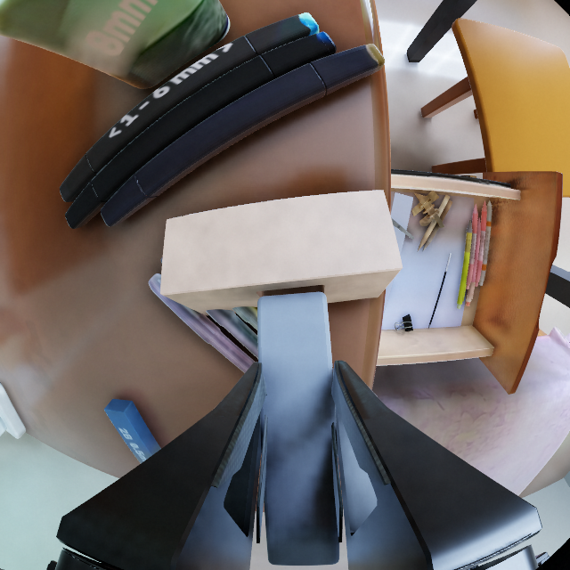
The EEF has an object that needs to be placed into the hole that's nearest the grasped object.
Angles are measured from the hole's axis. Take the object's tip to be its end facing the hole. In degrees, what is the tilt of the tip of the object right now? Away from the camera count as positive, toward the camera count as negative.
+6°
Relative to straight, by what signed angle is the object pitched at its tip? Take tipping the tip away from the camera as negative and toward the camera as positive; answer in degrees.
-6°
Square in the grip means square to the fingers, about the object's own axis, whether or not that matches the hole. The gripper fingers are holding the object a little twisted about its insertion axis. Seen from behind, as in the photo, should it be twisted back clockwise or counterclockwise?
Clockwise
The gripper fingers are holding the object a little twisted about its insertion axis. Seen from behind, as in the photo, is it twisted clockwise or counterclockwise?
Counterclockwise
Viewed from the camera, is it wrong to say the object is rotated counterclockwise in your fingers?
No
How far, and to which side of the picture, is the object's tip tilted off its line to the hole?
2° to the right
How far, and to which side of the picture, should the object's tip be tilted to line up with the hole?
2° to the left
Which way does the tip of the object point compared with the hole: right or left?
Right
